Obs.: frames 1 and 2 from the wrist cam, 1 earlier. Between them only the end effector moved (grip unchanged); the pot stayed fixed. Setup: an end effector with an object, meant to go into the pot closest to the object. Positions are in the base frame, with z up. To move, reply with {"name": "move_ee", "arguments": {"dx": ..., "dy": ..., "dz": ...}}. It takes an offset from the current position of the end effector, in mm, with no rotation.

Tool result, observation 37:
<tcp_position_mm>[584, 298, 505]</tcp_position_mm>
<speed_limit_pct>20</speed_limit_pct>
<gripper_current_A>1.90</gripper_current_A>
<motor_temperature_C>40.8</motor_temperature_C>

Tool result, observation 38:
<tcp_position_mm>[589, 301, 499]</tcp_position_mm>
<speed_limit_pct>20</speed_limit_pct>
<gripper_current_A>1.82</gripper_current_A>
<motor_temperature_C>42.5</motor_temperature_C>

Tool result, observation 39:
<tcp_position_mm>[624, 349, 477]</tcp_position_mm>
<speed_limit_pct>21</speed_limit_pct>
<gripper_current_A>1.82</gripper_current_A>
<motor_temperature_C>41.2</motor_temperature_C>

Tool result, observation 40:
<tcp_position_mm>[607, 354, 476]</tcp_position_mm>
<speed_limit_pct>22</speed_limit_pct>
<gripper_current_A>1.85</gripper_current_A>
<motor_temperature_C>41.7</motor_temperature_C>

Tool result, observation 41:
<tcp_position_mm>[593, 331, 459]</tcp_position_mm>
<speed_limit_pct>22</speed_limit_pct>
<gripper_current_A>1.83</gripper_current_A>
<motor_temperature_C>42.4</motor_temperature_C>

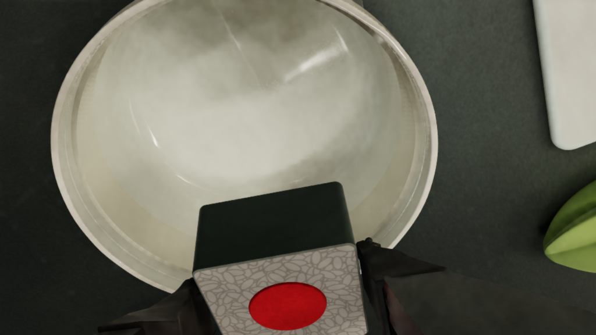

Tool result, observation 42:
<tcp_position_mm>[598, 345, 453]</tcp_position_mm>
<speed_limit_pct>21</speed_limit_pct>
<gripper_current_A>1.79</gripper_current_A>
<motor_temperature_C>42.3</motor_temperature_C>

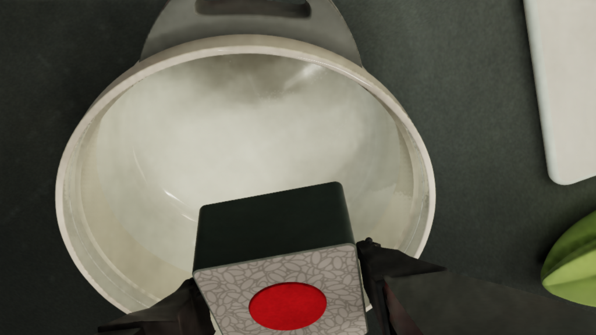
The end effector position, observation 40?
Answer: [607, 354, 476]
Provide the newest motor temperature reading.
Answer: 42.3 C
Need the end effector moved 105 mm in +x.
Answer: {"name": "move_ee", "arguments": {"dx": 105, "dy": 0, "dz": 0}}
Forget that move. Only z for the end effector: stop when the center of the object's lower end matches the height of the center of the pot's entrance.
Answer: {"name": "move_ee", "arguments": {"dx": 0, "dy": 0, "dz": -16}}
